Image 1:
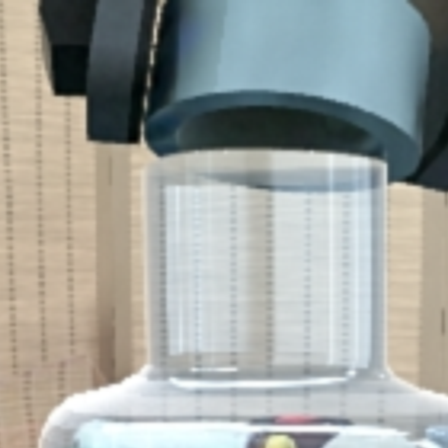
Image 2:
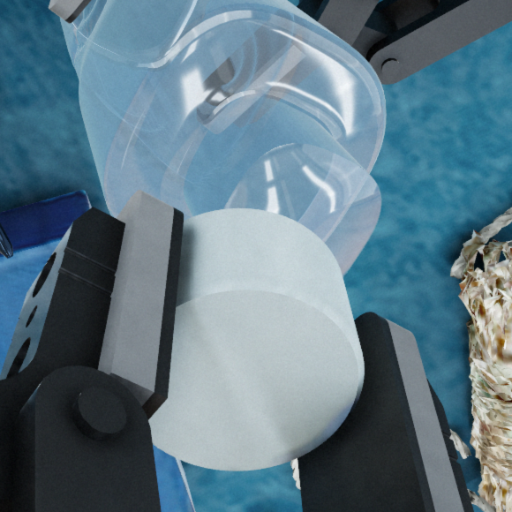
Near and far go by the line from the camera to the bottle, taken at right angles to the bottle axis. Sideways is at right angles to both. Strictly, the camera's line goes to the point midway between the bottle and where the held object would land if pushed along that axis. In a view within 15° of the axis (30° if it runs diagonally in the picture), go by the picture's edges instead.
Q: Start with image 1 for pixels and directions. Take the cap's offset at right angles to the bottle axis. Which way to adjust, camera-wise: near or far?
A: Near.
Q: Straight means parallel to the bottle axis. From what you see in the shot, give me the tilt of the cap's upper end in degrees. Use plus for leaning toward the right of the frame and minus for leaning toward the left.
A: 6°
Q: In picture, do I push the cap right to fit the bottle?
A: No
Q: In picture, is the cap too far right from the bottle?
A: Yes
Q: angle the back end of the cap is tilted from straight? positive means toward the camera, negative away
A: -12°
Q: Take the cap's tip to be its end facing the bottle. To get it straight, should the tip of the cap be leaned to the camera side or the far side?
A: Lean it 12° to the far side.
